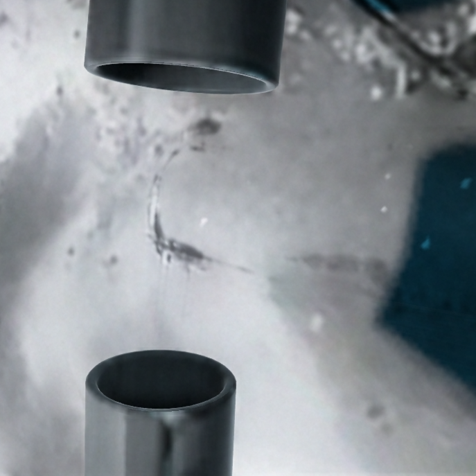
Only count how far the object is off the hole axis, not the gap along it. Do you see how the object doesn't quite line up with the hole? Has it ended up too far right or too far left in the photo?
It's ended up too far right.
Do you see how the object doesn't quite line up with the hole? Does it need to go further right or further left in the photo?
It needs to go further left.
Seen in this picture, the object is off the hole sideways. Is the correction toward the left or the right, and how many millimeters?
Toward the left, 1.2 mm
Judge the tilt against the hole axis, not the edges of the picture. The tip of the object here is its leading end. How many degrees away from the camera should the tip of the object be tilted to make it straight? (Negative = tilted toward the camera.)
6°
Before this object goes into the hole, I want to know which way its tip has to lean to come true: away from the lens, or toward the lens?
Away from the lens
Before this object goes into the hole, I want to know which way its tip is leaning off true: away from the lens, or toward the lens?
Toward the lens
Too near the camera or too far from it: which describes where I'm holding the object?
Too near the camera.
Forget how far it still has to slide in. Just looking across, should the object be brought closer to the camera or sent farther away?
farther away
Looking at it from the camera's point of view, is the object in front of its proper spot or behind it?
front
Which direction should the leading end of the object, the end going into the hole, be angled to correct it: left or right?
right
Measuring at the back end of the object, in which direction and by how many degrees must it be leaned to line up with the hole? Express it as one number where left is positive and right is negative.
+4°
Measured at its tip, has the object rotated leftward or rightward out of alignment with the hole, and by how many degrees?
Leftward, 4°
